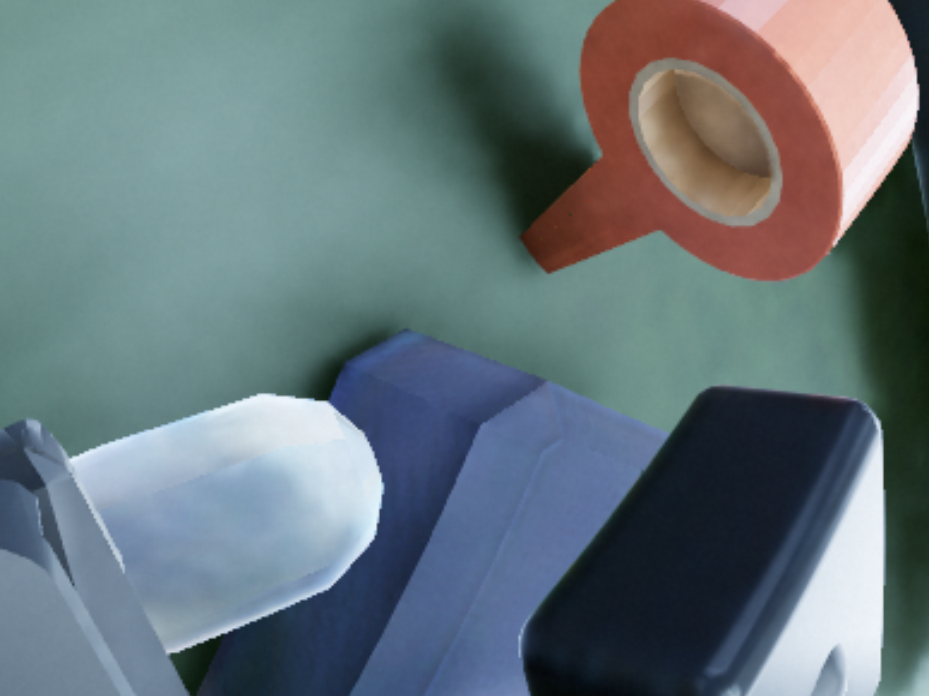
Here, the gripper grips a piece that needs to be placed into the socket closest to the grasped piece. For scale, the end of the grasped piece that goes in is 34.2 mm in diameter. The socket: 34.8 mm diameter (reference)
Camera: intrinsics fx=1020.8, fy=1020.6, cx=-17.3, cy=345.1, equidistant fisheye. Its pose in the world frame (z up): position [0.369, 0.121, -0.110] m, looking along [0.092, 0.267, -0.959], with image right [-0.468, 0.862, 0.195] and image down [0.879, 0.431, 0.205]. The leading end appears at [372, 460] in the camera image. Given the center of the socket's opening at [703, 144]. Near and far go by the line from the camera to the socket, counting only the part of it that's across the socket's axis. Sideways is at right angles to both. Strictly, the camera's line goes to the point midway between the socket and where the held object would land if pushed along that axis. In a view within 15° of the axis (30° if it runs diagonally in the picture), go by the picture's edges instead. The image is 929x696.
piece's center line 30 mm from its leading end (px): [204, 523]
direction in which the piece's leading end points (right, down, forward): [0.91, -0.35, -0.20]
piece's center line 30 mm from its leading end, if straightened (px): [233, 574]
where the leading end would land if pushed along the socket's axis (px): [716, 136]
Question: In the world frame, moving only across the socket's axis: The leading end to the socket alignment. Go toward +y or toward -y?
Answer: +y
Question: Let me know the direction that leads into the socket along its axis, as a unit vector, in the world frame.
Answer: [-0.90, 0.44, 0.00]
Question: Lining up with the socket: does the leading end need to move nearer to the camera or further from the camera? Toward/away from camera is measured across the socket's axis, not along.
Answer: further
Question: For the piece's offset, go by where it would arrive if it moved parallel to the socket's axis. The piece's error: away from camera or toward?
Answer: Toward the camera.
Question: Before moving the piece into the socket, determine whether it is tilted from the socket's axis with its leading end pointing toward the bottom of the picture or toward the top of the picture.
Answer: down
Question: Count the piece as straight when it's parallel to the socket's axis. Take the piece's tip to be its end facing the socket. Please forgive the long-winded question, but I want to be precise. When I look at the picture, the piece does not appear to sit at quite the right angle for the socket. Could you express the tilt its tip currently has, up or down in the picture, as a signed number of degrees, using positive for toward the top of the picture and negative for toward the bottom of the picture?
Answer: -19°
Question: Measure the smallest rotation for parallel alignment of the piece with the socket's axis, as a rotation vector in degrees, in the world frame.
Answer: [-8, -16, 11]
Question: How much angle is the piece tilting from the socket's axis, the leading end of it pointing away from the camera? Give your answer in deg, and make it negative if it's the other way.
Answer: -8
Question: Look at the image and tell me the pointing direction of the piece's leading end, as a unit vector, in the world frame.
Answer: [-0.76, 0.58, 0.30]
